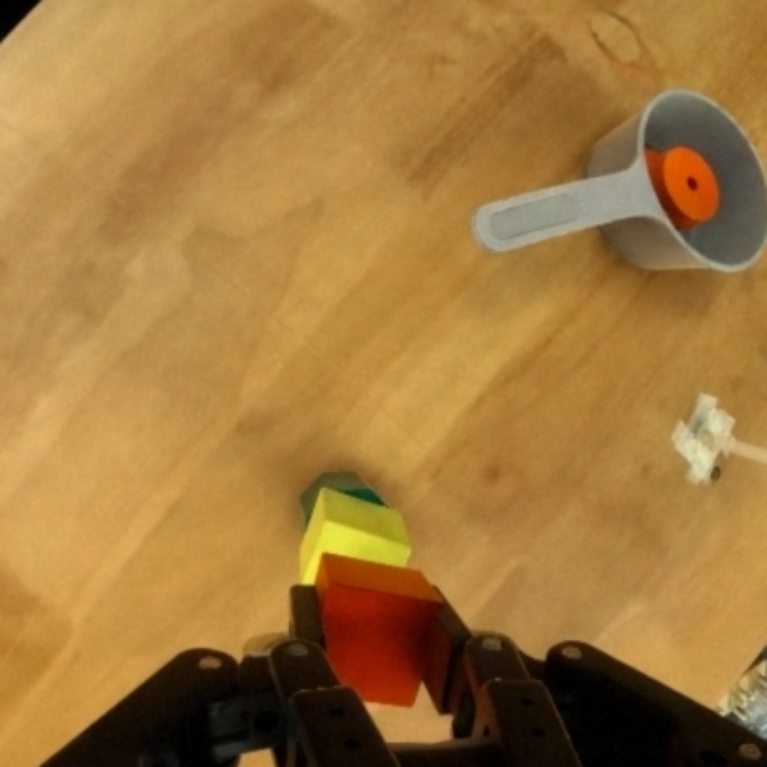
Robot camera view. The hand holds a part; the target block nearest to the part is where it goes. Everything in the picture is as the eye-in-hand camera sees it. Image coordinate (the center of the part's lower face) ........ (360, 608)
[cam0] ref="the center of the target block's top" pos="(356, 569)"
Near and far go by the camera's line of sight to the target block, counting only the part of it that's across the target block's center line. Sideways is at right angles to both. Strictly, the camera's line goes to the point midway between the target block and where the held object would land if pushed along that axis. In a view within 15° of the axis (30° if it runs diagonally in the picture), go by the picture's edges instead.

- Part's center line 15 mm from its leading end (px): (368, 629)

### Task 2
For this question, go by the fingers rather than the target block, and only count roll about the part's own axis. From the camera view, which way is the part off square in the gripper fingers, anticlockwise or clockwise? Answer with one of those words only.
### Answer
clockwise

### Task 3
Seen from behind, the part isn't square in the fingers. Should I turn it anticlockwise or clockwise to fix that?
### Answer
anticlockwise
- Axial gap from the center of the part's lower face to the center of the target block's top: 31.6 mm

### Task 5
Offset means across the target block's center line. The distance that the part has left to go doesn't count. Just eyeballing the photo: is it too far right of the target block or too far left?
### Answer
It's too far left.

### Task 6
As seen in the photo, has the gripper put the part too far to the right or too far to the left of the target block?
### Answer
It has put it too far to the left.
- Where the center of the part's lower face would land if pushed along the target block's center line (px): (345, 572)
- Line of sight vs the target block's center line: 22.6 degrees

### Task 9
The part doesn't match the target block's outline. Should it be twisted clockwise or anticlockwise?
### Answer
clockwise

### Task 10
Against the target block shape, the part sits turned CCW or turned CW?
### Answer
CCW
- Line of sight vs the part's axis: 25.2 degrees

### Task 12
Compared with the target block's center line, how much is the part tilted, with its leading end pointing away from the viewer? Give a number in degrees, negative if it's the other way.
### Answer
1.1
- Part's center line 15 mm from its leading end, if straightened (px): (368, 630)
